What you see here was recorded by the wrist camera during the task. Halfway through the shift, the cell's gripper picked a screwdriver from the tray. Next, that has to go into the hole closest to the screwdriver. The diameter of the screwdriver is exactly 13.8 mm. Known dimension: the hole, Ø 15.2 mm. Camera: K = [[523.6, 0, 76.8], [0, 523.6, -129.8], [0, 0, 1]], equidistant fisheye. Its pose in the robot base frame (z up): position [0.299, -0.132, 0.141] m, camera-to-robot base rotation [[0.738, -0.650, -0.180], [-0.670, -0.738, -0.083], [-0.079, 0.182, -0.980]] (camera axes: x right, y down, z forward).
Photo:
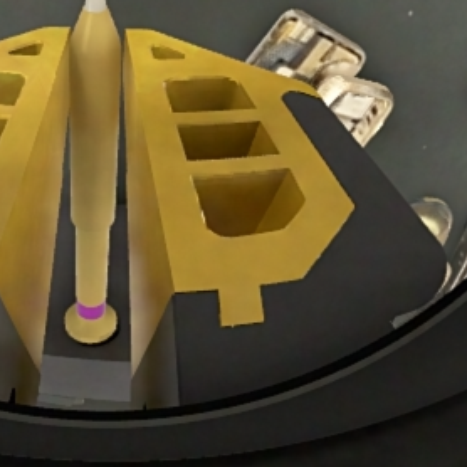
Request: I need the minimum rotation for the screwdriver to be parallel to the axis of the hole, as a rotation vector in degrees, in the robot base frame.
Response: [1, -1, 9]

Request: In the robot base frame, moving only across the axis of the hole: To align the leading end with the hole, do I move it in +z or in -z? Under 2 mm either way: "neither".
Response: -z

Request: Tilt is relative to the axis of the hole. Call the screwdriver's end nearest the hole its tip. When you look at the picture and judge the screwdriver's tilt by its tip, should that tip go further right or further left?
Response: The tip should go further right.

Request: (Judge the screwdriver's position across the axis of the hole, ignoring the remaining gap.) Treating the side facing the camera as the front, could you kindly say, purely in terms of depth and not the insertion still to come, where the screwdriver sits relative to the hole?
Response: In front of it

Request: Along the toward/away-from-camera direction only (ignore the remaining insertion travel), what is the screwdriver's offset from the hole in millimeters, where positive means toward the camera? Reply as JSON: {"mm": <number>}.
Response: {"mm": 3.7}

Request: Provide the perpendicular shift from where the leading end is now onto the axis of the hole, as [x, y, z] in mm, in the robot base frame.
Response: [-0.1, 0.0, -3.9]
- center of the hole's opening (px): (95, 326)
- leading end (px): (90, 325)
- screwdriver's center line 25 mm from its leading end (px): (91, 277)
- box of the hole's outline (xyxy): [69, 306, 121, 346]
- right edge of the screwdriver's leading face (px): (115, 320)
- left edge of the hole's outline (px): (69, 332)
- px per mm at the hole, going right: 3.4
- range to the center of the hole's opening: 17.2 cm
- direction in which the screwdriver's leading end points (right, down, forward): [0.00, 0.99, 0.15]
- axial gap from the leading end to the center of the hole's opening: 7.4 mm
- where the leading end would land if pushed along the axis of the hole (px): (94, 336)
